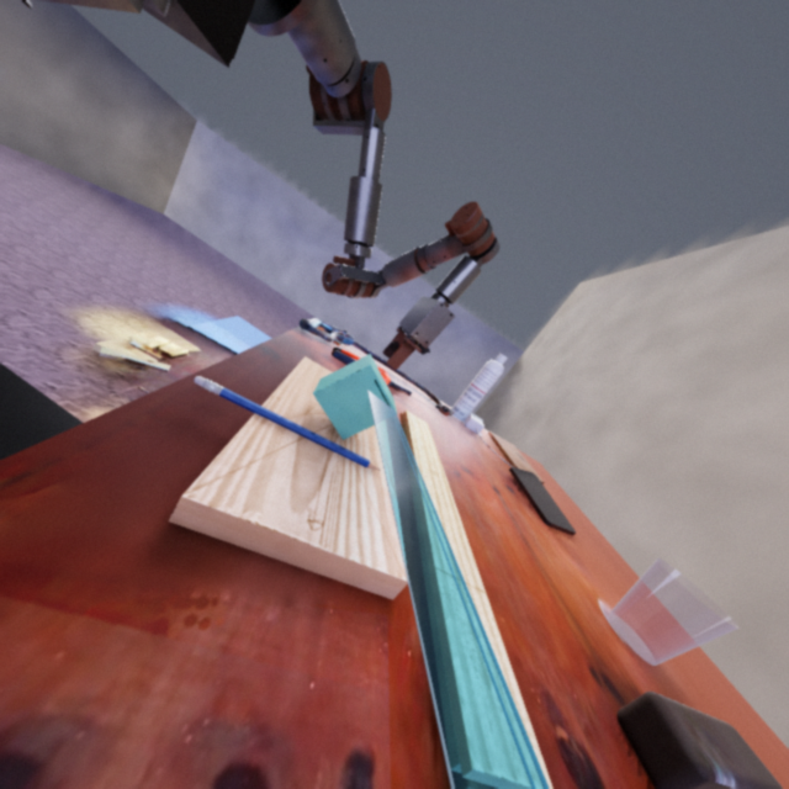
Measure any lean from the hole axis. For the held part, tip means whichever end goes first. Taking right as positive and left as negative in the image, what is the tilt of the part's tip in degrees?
-4°
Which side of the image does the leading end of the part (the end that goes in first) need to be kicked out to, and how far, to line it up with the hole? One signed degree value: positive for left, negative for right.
-4°
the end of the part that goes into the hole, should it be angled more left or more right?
right
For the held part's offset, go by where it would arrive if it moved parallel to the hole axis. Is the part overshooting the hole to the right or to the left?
left
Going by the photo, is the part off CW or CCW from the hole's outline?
It's off 22° CCW.
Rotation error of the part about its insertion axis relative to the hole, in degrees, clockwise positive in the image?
-22
